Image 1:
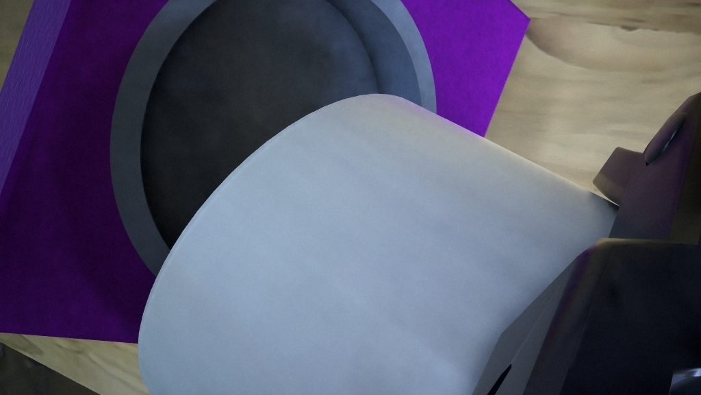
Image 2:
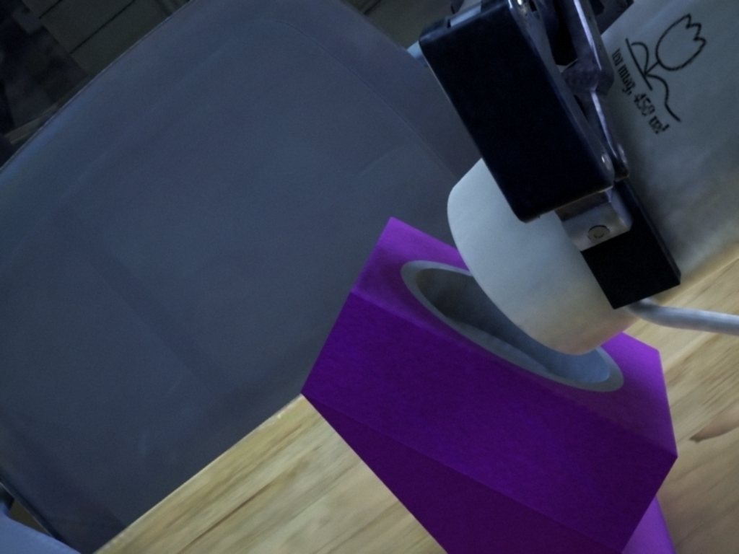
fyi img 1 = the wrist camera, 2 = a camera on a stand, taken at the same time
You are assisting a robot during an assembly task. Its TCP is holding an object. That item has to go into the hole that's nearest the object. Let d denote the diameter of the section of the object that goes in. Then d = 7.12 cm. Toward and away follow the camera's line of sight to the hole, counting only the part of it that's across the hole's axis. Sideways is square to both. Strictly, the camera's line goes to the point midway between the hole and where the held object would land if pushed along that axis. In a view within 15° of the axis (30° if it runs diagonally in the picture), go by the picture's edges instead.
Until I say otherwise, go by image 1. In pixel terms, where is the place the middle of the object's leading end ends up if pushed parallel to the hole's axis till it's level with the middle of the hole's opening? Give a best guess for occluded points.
(247, 220)

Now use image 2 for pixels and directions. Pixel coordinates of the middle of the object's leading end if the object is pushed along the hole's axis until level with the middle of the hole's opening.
(489, 329)

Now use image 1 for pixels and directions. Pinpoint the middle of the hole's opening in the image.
(305, 148)

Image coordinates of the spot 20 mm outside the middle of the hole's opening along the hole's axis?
(359, 167)

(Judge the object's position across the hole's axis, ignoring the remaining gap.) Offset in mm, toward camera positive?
5.3 mm

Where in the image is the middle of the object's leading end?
(304, 257)

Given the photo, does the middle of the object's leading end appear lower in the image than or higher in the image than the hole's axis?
lower

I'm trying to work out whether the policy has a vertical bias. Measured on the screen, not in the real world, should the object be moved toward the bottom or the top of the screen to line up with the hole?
Top

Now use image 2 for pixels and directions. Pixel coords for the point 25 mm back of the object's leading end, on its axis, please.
(579, 222)

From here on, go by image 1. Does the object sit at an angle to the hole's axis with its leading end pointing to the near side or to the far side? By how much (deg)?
21° to the near side

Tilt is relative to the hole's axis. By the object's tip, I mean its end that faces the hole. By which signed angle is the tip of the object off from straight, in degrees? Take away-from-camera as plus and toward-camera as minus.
-21°

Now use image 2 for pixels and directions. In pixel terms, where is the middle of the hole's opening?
(512, 323)

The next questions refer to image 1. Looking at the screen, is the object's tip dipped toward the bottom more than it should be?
No

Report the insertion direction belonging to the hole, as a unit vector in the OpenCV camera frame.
[-0.60, -0.26, 0.75]

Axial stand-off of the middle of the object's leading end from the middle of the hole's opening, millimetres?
23.1 mm

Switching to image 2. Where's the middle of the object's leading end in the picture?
(522, 268)
